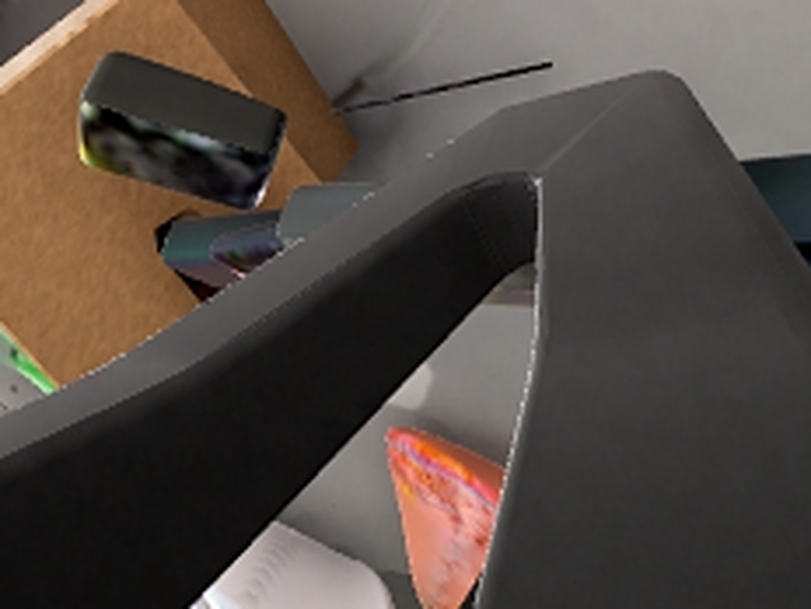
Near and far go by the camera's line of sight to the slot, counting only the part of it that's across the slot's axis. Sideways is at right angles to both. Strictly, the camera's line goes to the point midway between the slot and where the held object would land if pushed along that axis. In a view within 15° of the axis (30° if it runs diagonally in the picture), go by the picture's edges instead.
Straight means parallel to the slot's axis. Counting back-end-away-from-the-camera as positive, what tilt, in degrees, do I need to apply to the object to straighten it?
-6 degrees
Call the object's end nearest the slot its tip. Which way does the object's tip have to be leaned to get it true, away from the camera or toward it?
Away
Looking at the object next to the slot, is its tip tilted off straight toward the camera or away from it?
Its tip is tilted off toward the camera.
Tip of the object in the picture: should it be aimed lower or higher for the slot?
higher
